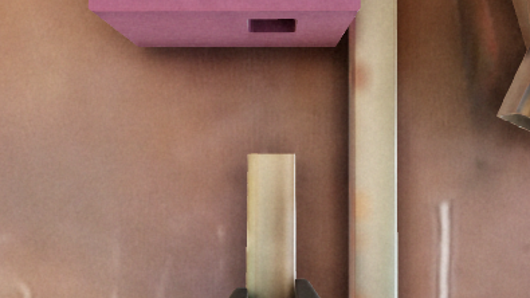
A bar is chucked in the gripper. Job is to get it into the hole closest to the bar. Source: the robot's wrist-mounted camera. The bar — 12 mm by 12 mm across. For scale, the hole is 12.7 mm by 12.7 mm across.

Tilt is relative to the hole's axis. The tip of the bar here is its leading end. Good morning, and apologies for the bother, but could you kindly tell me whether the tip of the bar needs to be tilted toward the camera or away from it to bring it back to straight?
Toward
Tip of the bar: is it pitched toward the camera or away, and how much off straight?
Away, 8°
